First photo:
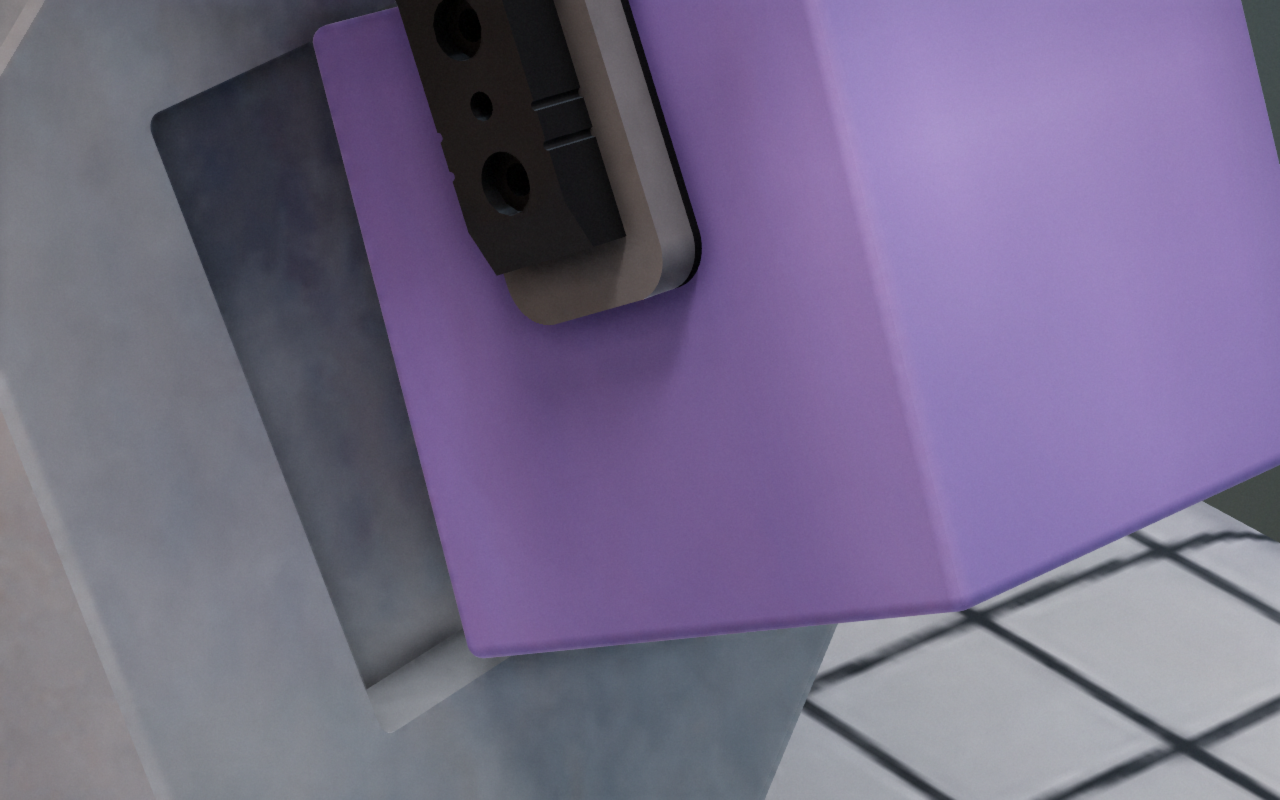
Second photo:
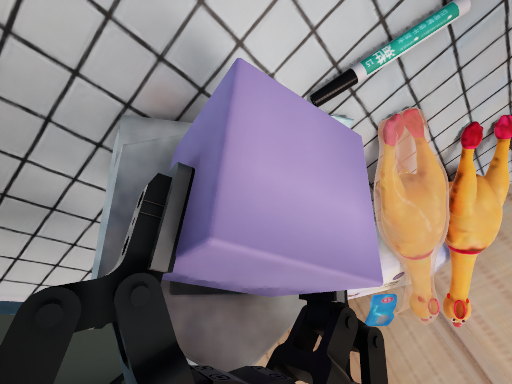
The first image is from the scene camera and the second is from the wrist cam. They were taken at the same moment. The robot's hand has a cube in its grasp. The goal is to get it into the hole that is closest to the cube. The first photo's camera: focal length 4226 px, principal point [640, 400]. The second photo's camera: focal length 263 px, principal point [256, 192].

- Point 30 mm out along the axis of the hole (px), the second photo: [263, 216]
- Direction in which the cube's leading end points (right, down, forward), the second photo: [-0.56, 0.36, 0.75]
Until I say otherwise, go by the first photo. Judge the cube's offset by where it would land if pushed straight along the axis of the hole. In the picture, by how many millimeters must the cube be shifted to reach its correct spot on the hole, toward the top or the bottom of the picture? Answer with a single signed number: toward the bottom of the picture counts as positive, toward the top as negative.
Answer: +1.3 mm
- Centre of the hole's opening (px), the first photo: [482, 313]
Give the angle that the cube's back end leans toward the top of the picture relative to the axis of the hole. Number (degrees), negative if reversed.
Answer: -1
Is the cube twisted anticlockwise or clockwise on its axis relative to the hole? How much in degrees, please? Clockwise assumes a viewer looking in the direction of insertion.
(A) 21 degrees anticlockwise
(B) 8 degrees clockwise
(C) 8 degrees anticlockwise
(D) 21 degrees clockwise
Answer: B
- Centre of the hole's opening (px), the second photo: [234, 230]
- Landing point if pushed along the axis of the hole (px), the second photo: [216, 225]
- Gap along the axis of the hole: 7.6 mm
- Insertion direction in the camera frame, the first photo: [-0.72, 0.12, 0.69]
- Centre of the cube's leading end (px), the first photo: [599, 278]
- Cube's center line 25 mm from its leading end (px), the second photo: [246, 208]
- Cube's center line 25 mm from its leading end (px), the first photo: [762, 248]
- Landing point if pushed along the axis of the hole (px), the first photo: [552, 287]
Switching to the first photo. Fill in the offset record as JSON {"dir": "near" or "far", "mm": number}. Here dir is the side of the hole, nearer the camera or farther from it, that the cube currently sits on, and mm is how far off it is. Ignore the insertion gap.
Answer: {"dir": "far", "mm": 12.0}
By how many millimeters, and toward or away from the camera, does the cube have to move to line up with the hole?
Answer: 12.0 mm toward the camera.
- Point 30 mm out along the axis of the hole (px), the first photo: [674, 275]
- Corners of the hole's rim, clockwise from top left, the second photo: [180, 163], [277, 188], [285, 293], [168, 295]
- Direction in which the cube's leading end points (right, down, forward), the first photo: [-0.72, 0.11, 0.68]
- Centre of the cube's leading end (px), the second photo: [222, 222]
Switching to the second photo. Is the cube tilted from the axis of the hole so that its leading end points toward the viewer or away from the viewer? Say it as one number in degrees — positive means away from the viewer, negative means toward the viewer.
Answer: 0
